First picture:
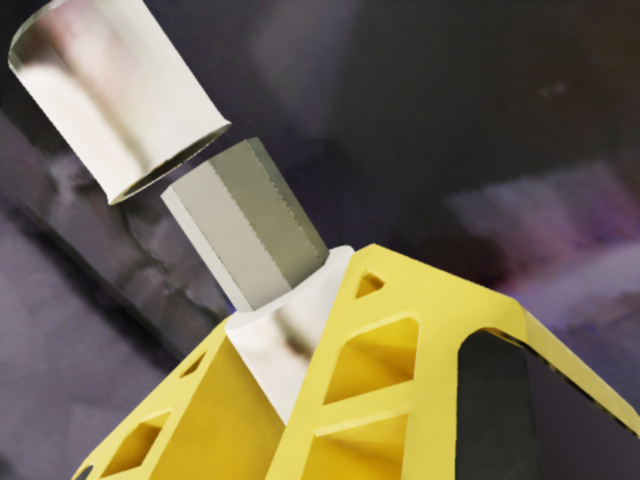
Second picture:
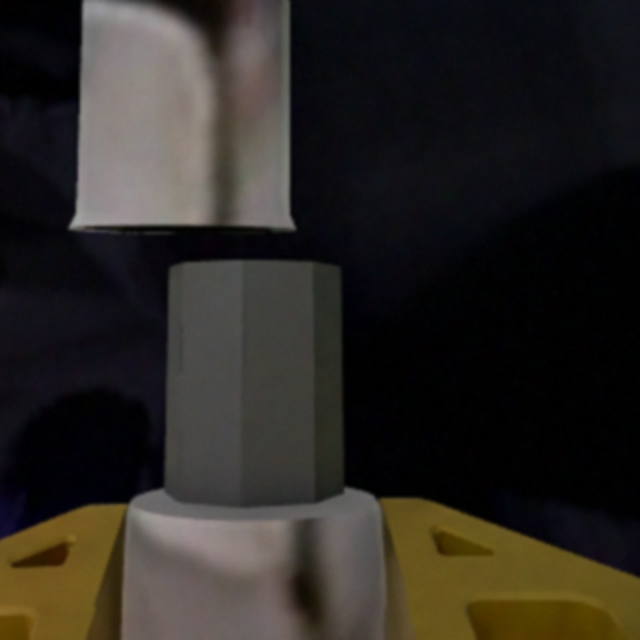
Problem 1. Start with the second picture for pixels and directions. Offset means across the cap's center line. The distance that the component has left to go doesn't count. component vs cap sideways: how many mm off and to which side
7.2 mm, right
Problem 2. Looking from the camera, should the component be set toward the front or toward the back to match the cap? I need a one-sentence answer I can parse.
It should be set toward the back.
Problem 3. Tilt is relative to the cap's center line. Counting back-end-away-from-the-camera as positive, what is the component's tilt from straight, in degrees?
-5 degrees
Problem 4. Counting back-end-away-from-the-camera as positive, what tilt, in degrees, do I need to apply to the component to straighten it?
5 degrees
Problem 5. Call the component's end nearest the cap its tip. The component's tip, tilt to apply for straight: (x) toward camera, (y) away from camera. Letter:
x
